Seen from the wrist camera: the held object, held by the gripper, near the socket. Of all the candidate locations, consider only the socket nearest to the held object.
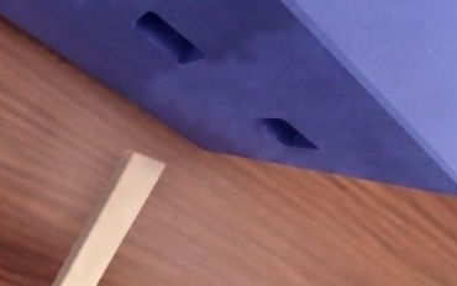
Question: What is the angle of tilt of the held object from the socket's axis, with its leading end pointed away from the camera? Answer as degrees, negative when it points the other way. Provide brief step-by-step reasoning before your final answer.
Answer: If it were straight, the held object would be seen about 85° from end-on
It's seen about 83° from end-on
Its back end leans 85 - 83 = 2° toward the camera, so its leading end points away from the camera
Answer: 2

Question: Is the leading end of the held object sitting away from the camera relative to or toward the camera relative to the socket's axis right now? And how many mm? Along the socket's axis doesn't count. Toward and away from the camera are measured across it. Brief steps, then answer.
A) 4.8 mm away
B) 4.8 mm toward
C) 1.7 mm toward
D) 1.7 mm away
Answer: Leading end at (147, 154), socket at (167, 40)
Gap along the axis ≈ 18.2 mm
Pushed straight in, it lands at (194, 69)
Its miss has a component of 10.2 px away from the camera
Scale that way ≈ 2.11 px/mm
Offset = 10.2 / 2.11 = 4.8 mm
Answer: A

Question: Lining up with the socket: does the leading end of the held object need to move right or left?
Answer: left

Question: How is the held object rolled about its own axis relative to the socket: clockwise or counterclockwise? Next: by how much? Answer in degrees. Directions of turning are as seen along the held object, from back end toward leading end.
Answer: 1 degree clockwise
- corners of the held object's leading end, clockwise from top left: (128, 144), (138, 145), (167, 164), (156, 161)
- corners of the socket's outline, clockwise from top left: (130, 25), (150, 9), (208, 56), (180, 65)
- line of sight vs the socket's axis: 70 degrees
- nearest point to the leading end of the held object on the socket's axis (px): (118, 134)
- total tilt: 2 degrees
